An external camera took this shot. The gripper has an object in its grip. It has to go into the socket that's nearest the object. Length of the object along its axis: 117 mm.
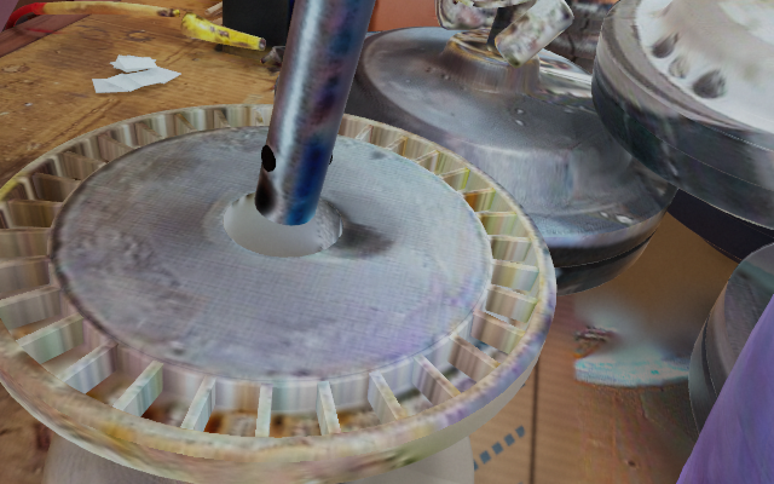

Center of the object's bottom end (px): (285, 206)
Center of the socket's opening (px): (284, 221)
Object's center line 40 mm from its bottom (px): (325, 42)
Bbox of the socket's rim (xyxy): [222, 189, 343, 257]
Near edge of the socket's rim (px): (282, 257)
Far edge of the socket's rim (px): (285, 189)
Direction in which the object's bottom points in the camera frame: [-0.29, 0.74, 0.61]
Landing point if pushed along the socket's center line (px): (284, 221)
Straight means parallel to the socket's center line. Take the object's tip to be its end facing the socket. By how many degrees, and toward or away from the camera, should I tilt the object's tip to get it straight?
5 degrees, toward the camera.
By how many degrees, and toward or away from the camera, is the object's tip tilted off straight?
5 degrees, away from the camera.
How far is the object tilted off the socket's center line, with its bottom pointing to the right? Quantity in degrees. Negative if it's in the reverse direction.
-8
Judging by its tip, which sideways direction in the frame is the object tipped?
Left
